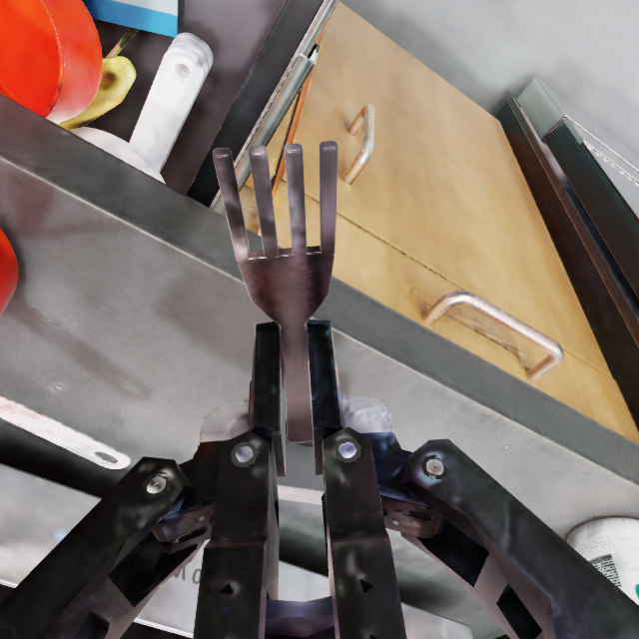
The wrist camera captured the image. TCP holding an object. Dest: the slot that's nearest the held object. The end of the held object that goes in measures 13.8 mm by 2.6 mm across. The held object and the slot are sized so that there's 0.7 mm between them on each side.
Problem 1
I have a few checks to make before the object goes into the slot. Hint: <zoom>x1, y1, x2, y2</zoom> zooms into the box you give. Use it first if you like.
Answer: <zoom>250, 360, 350, 460</zoom>
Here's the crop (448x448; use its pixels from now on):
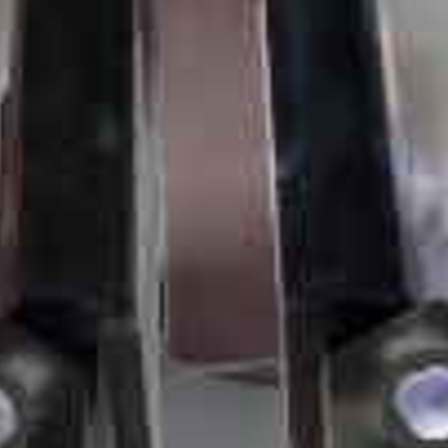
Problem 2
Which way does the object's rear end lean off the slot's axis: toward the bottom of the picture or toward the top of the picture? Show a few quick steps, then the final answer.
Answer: Leading end at [240, 351]
50 mm back along its center line: [219, 143]
If it were straight, that would be at [269, 203]
The difference has a component of 60.6 px toward the top of the picture
At about 12.42 px/mm, that's 60.6 / 12.42 = 4.9 mm
Its rear end leans asin(4.9 / 50) = 6° that way, so its leading end points toward the bottom of the picture
Answer: Up
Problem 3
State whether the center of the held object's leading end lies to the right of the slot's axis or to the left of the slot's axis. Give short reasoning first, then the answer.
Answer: Leading end at [240, 351], slot at [219, 359]
Gap along the axis ≈ 3.7 mm
Pushed straight in, it lands at [238, 360]
Its miss has a component of 19.5 px to the right
Scale that way ≈ 10.2 px/mm
Offset = 19.5 / 10.2 = 1.9 mm
Answer: Right
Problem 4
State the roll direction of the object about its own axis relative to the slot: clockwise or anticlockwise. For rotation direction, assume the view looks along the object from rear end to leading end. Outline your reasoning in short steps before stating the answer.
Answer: Across its leading end, its midline runs from [174, 357] to [306, 346]
Matched to the slot, that would run from [175, 344] to [306, 359]
So it's rolled about 12° anticlockwise
Answer: Anticlockwise
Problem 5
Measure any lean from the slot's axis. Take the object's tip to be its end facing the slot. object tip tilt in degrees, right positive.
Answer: 5
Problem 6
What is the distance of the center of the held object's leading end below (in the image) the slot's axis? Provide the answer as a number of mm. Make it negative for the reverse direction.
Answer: 0.1
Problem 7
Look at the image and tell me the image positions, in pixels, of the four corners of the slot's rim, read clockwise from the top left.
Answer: [146, 328], [298, 350], [293, 390], [139, 369]
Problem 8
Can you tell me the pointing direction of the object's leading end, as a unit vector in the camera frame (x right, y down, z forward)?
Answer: [0.01, 0.51, 0.86]
